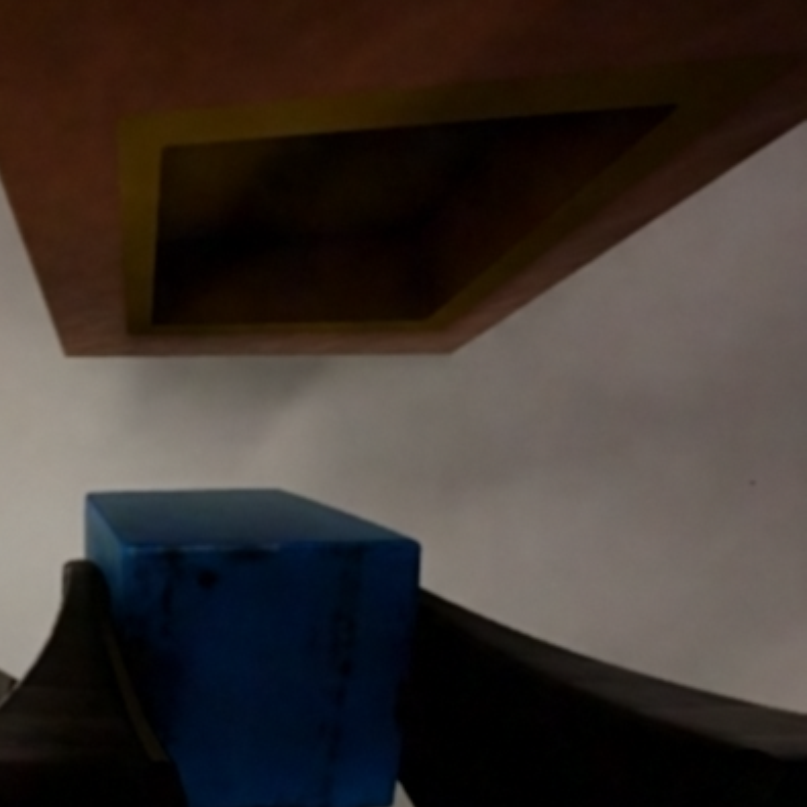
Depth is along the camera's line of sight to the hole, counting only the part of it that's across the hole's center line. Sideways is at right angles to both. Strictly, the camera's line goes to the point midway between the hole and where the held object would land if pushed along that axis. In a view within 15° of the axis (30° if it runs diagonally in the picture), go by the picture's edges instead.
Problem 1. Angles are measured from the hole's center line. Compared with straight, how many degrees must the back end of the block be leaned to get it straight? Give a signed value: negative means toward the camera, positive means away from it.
-17°

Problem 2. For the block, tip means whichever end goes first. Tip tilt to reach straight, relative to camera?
17° away from the camera.

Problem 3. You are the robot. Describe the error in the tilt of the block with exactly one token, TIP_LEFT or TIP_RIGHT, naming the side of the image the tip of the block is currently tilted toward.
TIP_RIGHT

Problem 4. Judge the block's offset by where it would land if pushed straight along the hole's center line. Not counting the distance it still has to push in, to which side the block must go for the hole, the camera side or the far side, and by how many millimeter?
To the camera side, 25.5 mm.

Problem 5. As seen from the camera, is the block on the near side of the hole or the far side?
far

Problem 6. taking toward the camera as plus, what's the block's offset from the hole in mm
-25.5 mm

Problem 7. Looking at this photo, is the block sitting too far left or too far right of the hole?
It's sitting too far left.

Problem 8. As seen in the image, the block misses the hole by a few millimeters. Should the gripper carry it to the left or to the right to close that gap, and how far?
To the right, 16.6 mm

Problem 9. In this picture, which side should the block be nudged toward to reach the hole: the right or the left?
It should be nudged toward the right.
